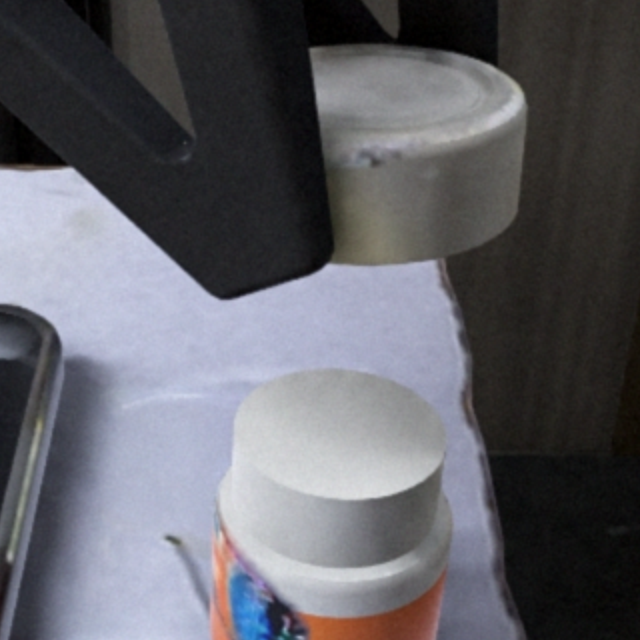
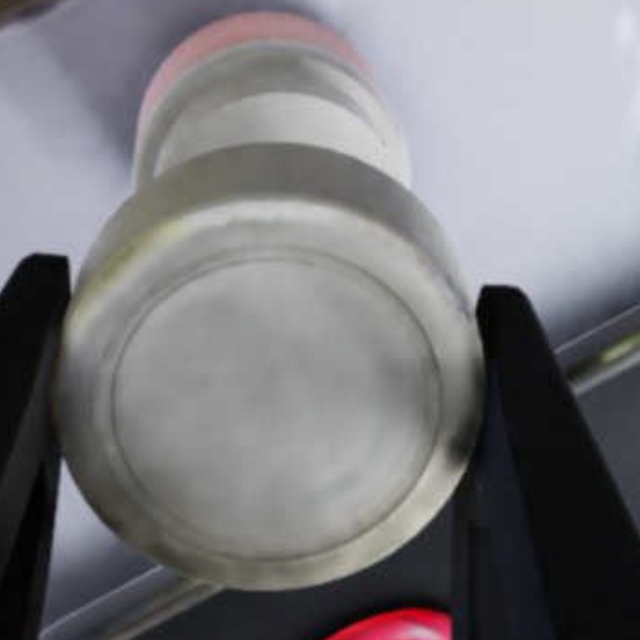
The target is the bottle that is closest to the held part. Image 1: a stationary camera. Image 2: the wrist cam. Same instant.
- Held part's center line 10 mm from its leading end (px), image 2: (268, 395)
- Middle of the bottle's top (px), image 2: (279, 219)
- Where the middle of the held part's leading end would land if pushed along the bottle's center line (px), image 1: (347, 422)
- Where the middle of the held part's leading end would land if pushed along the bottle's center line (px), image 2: (259, 218)
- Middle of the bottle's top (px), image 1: (339, 430)
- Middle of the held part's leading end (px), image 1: (360, 202)
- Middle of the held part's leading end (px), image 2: (271, 333)
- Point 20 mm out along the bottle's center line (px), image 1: (347, 282)
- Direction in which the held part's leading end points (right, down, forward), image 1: [0.06, 0.88, 0.46]
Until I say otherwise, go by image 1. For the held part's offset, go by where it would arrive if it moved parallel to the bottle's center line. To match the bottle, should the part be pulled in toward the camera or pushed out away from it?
Pulled in
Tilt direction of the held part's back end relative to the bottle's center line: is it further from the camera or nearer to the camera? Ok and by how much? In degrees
Further, 5°
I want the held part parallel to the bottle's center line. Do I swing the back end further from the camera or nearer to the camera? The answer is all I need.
Nearer
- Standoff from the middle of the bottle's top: 0.0288 m
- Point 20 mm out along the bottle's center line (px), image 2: (290, 294)
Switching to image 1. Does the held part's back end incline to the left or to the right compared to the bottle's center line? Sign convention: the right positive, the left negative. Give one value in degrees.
-3
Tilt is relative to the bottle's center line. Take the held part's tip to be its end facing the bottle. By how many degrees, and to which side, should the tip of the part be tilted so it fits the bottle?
3° to the left
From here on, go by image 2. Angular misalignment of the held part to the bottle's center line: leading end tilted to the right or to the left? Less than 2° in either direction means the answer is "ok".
Right
